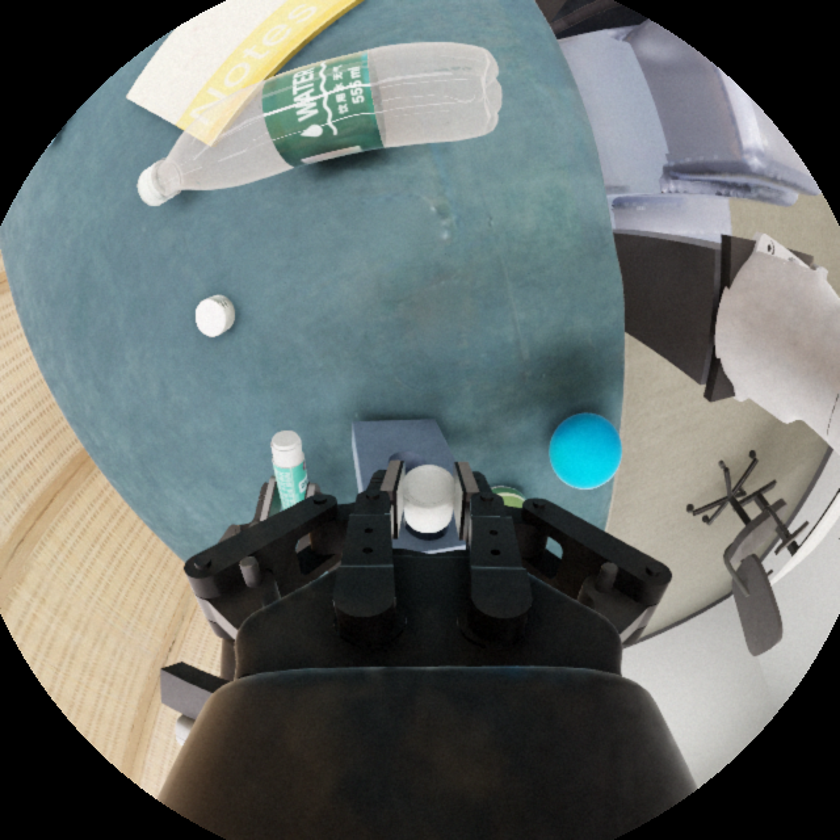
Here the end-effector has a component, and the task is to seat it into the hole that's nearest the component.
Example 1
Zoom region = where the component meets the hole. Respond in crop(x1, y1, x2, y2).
crop(350, 450, 490, 590)
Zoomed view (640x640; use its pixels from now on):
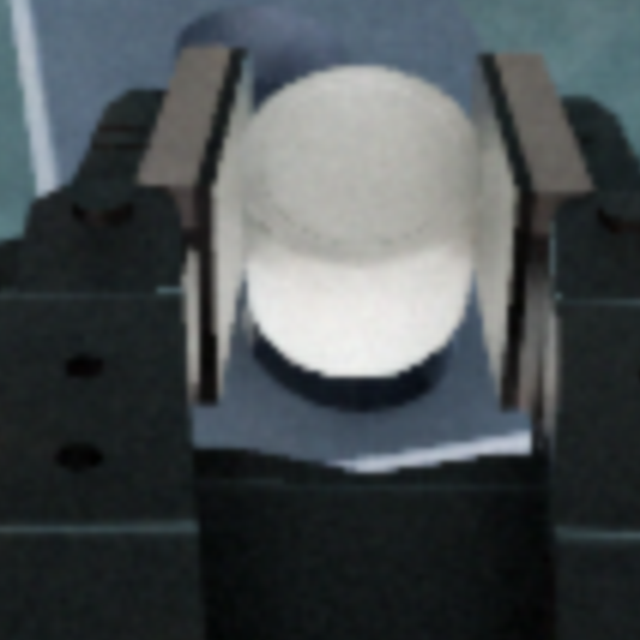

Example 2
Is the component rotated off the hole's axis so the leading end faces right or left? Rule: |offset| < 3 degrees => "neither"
Right

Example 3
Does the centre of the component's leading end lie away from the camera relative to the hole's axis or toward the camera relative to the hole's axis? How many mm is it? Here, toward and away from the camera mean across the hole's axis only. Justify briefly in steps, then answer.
Leading end at (357, 281), hole at (351, 326)
Gap along the axis ≈ 12.5 mm
Pushed straight in, it lands at (342, 346)
Its miss has a component of 21.5 px toward the camera
Scale that way ≈ 6.3 px/mm
Offset = 21.5 / 6.3 = 3.4 mm
Final answer: Toward, 3.4 mm

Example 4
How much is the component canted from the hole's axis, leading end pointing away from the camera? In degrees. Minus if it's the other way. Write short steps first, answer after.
Leading end at (357, 281)
20 mm back along its center line: (360, 186)
If it were straight, that would be at (385, 159)
The difference has a component of 28.3 px toward the camera
At about 6.66 px/mm, that's 28.3 / 6.66 = 4.2 mm
Its tail end leans asin(4.2 / 20) = 12° that way, so its leading end points away from the camera
Final answer: +12
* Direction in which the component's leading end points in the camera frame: [0.01, 0.72, 0.69]
